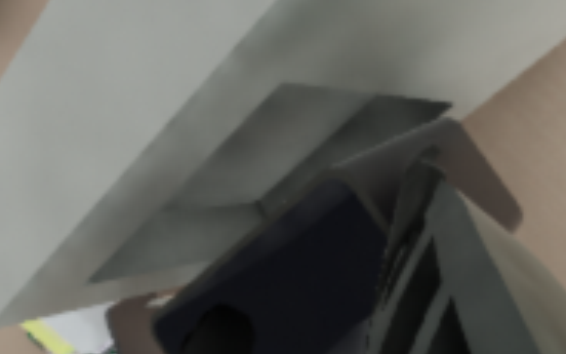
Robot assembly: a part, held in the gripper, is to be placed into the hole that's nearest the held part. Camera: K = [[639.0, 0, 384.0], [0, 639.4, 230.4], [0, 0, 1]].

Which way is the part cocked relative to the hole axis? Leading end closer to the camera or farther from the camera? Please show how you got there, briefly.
If it were straight, the part would be seen about 74° from end-on
It's seen about 85° from end-on
Its back end leans 85 - 74 = 11° farther from the camera, so its leading end points closer to the camera
=> Closer

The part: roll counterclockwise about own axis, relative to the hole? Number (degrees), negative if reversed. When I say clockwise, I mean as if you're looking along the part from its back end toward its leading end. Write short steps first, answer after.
Across its leading end, its midline runs from [227, 272] to [401, 130]
Matched to the hole, that would run from [227, 272] to [402, 130]
So it's rolled about 0°
=> 0

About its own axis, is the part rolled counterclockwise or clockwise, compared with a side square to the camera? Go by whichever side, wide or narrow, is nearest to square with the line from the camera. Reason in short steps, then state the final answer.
Across its leading end, its midline runs from [227, 272] to [401, 130]
Square to the camera, that would run from [192, 289] to [414, 132]
So it's rolled about 35° counterclockwise
=> Counterclockwise

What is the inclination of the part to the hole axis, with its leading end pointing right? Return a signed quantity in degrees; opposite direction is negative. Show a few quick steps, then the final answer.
Leading end at [305, 209]
20 mm back along its center line: [365, 292]
If it were straight, that would be at [354, 299]
The difference has a component of 13.3 px right
At about 5.22 px/mm, that's 13.3 / 5.22 = 2.5 mm
Its back end leans asin(2.5 / 20) = 7° that way, so its leading end points left
=> -7

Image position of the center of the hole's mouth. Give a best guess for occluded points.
[280, 189]

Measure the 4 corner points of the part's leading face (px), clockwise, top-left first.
[143, 321], [333, 160], [448, 110], [289, 237]

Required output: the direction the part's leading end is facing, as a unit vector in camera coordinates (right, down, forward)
[-0.58, -0.81, -0.01]

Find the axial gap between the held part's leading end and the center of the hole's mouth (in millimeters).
6.0 mm

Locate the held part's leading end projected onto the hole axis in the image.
[294, 215]

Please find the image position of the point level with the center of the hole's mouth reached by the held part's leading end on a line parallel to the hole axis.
[291, 183]
